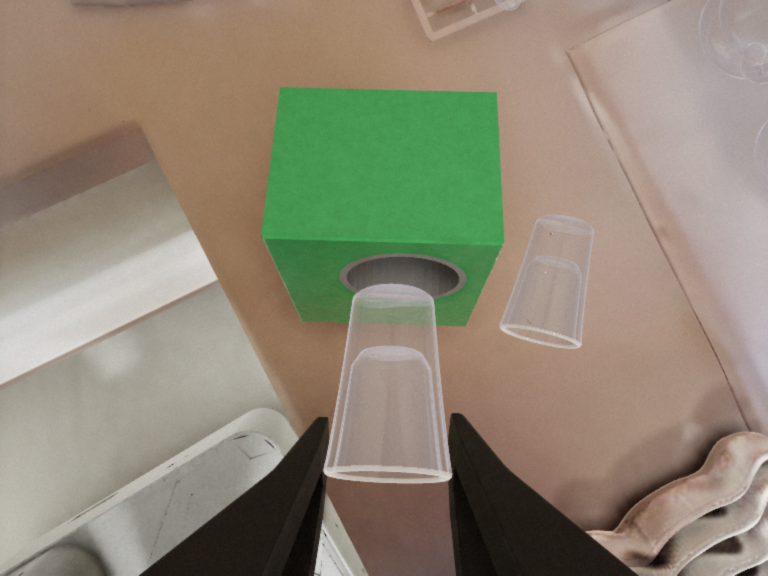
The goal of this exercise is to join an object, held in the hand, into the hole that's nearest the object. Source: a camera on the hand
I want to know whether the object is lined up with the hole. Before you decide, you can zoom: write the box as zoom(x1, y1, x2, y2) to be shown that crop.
zoom(210, 170, 610, 570)
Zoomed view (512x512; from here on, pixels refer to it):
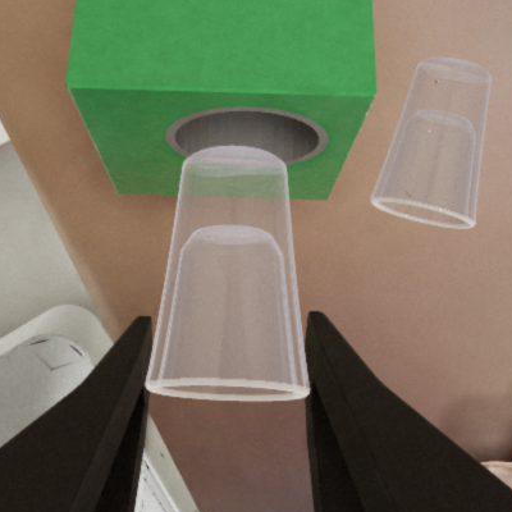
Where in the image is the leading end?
(234, 165)
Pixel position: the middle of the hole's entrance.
(246, 140)
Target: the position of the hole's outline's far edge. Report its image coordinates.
(245, 165)
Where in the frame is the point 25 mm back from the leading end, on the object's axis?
(231, 269)
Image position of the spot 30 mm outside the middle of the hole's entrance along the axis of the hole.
(243, 276)
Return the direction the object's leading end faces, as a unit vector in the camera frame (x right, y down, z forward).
[0.04, -0.91, 0.41]
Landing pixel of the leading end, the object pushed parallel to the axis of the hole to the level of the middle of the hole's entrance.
(234, 159)
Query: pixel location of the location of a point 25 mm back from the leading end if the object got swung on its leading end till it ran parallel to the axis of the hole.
(231, 271)
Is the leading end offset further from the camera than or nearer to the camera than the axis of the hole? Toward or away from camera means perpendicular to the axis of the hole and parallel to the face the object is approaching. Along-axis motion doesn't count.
further
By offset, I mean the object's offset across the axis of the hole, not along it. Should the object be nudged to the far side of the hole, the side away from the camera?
No
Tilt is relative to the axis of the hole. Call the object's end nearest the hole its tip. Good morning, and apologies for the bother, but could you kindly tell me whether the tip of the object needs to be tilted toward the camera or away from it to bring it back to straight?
Toward
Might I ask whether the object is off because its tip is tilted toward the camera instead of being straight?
No
